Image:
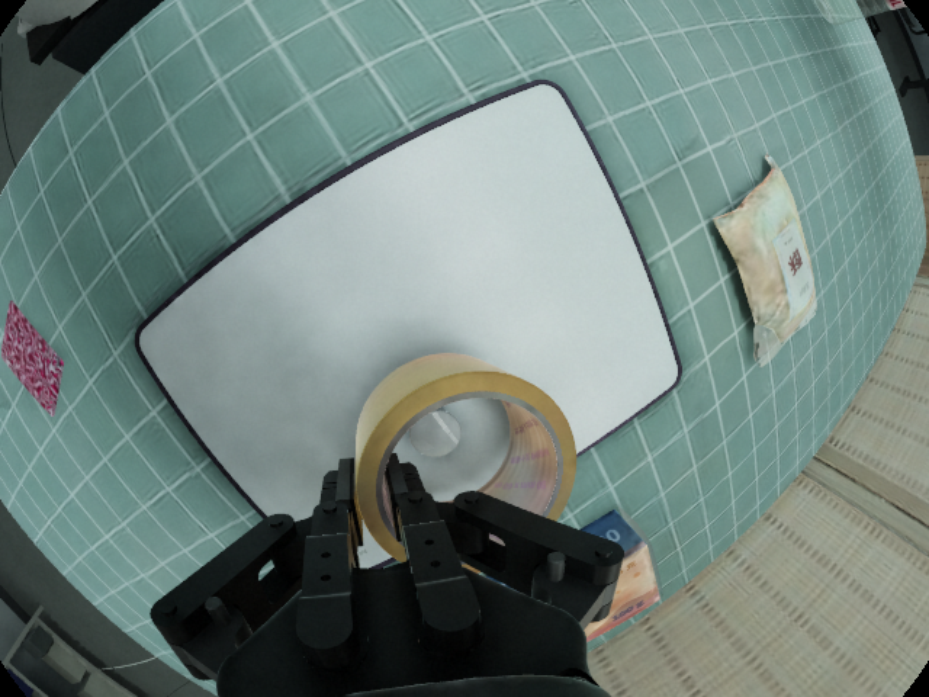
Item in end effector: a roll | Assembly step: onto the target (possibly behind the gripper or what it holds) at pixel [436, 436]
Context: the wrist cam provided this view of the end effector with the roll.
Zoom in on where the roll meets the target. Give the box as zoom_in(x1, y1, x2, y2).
zoom_in(360, 310, 640, 590)
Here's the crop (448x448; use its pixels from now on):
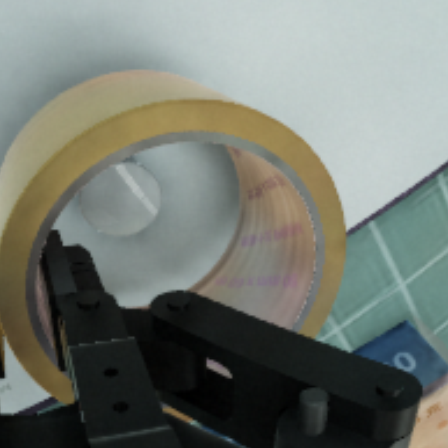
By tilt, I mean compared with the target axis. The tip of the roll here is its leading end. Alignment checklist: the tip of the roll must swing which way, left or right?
right
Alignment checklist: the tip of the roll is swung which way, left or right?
left
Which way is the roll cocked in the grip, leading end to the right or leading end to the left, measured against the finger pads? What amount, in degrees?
0 deg
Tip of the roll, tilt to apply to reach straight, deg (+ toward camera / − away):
6°
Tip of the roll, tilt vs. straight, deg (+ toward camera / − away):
-6°
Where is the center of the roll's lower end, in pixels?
(136,210)
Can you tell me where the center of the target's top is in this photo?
(122,203)
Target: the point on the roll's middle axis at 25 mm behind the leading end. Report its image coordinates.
(154,238)
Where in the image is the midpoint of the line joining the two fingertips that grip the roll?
(18,276)
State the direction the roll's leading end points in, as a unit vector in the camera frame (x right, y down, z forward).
[-0.26, -0.11, 0.96]
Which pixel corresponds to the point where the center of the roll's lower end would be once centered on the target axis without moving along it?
(124,214)
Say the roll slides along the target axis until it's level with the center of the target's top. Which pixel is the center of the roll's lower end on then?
(133,199)
